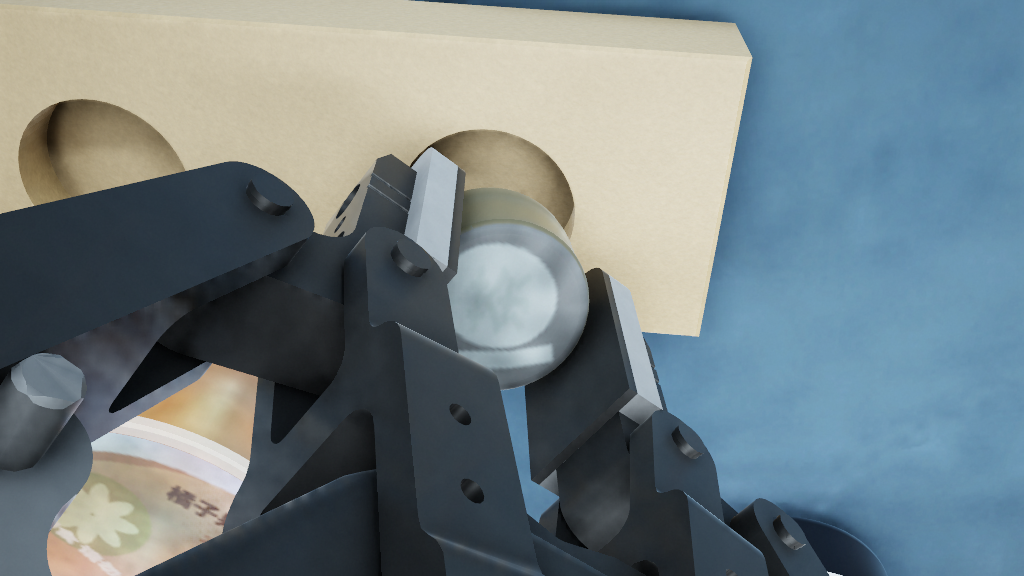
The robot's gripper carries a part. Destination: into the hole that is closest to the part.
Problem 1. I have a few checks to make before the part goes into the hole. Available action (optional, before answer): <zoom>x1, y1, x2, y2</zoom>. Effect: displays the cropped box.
<zoom>250, 60, 620, 430</zoom>
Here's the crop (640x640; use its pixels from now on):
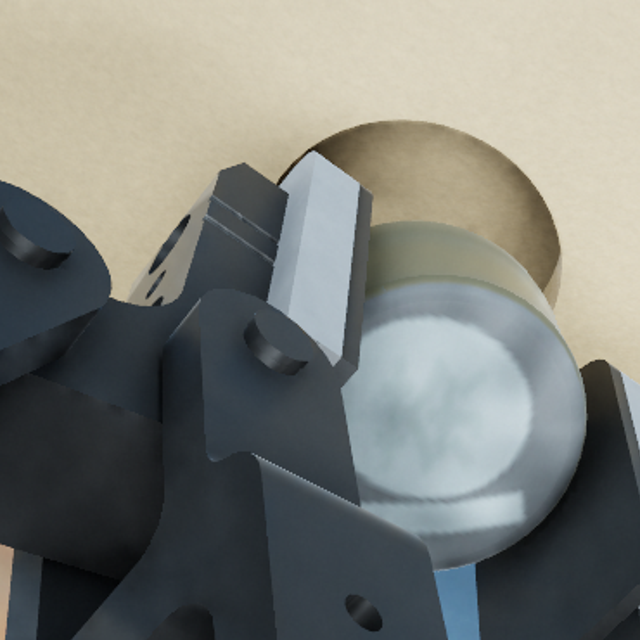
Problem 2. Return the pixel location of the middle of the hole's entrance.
(408, 265)
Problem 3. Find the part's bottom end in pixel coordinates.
(408, 366)
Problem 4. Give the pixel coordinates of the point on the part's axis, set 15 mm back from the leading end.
(429, 422)
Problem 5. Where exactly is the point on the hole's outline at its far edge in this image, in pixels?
(380, 392)
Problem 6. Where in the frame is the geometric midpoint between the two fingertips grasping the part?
(424, 372)
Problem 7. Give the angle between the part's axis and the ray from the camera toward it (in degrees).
22°
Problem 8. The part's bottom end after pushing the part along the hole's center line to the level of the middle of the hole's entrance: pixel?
(428, 270)
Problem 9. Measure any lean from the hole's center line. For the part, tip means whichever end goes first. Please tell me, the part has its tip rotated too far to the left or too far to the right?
Too far to the left.
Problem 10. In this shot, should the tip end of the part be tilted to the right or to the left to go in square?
It should be tilted to the right.
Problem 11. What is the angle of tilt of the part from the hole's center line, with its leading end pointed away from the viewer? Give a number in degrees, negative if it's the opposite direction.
13
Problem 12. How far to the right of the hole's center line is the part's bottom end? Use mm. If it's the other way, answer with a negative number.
2.4
